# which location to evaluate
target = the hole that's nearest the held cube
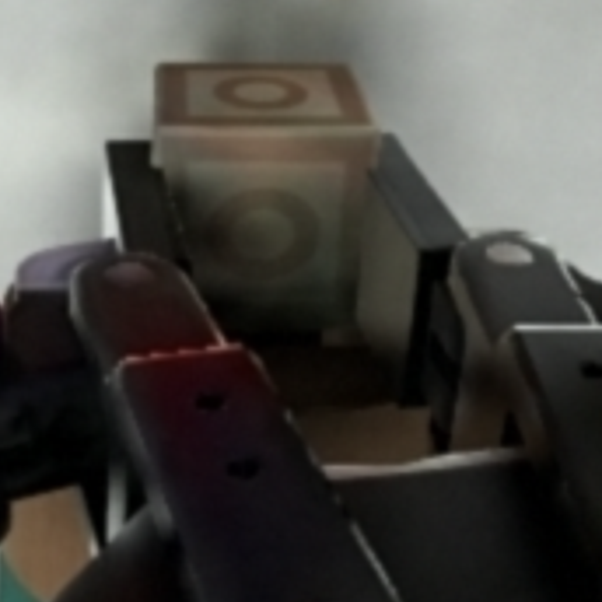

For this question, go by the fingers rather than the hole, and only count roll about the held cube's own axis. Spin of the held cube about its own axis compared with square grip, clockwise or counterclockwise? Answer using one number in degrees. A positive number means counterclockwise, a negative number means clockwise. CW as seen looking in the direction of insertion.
-7
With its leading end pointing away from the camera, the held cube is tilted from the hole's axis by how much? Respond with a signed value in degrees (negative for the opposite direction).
+7
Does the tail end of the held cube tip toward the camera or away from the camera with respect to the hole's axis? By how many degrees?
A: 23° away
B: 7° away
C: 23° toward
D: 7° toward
D
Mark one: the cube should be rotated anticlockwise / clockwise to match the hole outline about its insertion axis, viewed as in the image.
anticlockwise
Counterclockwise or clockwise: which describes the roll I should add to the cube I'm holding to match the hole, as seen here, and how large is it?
Counterclockwise, 4°.
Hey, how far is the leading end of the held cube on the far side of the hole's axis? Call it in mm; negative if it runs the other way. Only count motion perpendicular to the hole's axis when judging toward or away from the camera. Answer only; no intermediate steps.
-0.2
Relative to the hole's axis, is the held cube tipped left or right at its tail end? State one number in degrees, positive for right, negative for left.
-1
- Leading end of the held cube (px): (252, 284)
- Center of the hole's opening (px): (246, 304)
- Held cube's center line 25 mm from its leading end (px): (259, 120)
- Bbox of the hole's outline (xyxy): [138, 266, 370, 344]
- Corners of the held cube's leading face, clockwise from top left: (153, 240), (339, 241), (365, 333), (148, 332)
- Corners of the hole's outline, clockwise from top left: (138, 266), (328, 269), (370, 344), (148, 343)
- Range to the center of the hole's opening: 18.2 cm
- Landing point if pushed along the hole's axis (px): (250, 304)
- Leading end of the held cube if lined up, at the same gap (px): (248, 283)
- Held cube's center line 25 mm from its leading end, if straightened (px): (264, 114)
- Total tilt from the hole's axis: 7°
